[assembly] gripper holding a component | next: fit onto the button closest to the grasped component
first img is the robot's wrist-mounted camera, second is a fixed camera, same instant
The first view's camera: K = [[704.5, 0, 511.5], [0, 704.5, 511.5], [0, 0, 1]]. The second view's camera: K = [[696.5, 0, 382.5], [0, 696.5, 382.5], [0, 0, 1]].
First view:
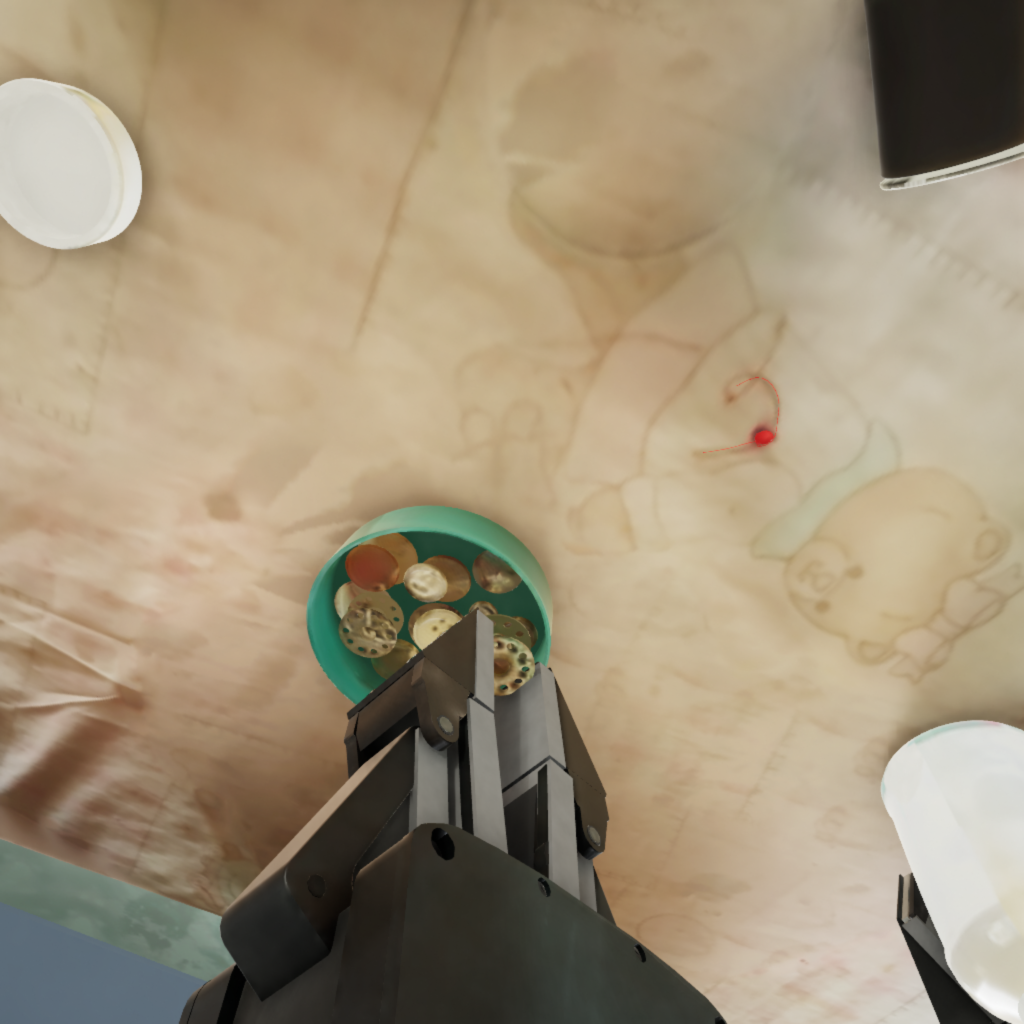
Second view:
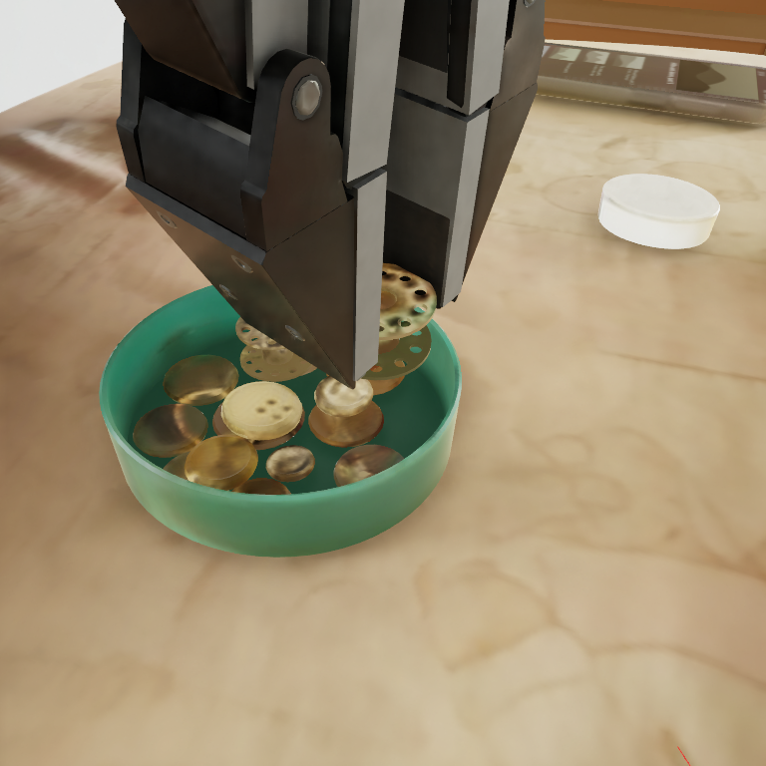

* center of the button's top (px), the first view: (497, 572)
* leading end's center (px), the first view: (496, 643)
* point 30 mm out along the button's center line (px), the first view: (485, 622)
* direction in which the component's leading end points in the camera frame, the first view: [-0.03, -0.44, 0.90]
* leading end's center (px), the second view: (377, 341)
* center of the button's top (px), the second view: (372, 469)
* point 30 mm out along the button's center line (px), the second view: (374, 367)
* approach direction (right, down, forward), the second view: [-0.03, 0.77, 0.63]
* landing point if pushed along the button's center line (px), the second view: (373, 484)
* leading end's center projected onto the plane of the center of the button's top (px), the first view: (510, 574)
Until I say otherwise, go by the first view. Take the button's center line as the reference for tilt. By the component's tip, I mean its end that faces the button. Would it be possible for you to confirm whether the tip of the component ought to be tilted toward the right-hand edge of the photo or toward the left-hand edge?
It ought to be tilted toward the right-hand edge.
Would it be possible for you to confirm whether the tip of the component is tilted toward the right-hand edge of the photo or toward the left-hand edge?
It is tilted toward the left-hand edge.
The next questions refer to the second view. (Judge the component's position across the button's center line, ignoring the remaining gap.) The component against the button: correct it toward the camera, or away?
away
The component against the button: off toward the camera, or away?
toward the camera
